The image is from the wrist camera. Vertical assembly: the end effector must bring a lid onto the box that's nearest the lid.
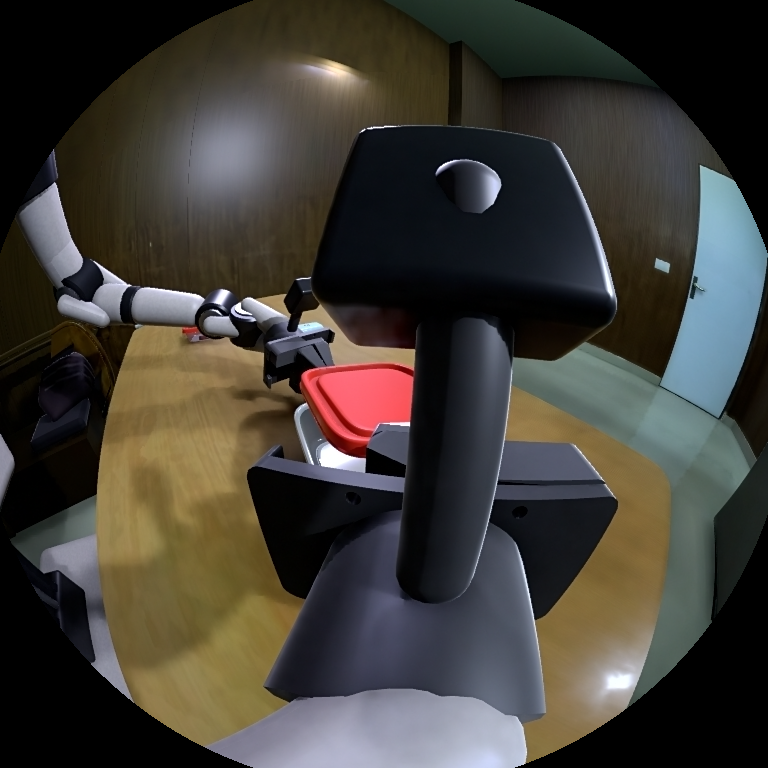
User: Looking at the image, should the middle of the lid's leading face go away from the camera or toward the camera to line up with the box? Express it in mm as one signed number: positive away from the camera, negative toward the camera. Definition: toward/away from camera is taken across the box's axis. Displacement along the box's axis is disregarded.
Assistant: -0.1

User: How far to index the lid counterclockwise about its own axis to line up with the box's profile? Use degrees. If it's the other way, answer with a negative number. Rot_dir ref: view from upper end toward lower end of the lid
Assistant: 0

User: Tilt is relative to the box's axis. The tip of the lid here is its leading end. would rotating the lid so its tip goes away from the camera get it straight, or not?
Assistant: yes

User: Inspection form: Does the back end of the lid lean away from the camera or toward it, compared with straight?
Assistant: The back end leans 10° away from the camera.

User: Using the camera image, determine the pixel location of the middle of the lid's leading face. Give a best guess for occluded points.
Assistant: (381, 398)

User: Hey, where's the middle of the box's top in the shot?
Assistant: (366, 435)

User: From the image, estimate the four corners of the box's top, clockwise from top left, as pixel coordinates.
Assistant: (288, 403), (388, 385), (469, 471), (328, 521)

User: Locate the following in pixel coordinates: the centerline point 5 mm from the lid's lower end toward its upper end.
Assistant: (381, 393)

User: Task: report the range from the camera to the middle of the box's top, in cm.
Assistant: 25.5 cm

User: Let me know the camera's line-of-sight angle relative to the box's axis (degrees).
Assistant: 50

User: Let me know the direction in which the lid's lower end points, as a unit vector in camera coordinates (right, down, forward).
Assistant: [-0.05, 0.94, 0.33]

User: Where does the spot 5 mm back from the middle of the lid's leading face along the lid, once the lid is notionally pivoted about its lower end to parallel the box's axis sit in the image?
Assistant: (381, 393)

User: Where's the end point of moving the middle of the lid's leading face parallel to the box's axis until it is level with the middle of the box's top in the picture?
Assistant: (378, 436)
